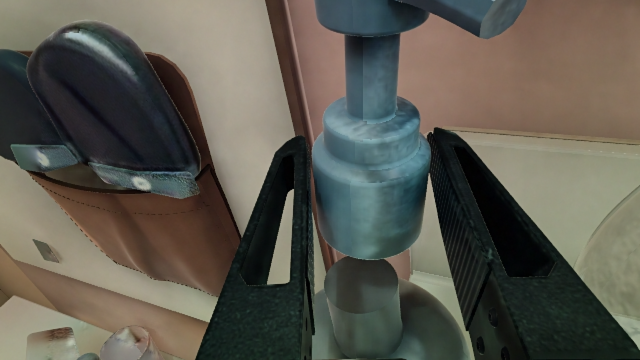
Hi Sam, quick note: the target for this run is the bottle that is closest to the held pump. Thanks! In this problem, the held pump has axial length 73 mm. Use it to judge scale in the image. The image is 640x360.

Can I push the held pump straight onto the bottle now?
No. Swing the held pump's top 5 degrees left, pivoting on its leading end. Move the held pump 5.1 mm left and 2.4 mm to the near side. Then slide it straight on.

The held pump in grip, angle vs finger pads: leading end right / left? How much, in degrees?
0 degrees
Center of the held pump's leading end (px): (369, 221)
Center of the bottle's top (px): (360, 281)
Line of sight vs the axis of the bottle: 38 degrees
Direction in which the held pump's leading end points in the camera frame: [0.06, 0.78, 0.62]
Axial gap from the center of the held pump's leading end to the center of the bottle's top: 23.5 mm
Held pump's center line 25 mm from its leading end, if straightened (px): (360, 150)
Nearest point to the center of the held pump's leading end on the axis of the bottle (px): (352, 229)
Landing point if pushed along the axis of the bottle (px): (375, 273)
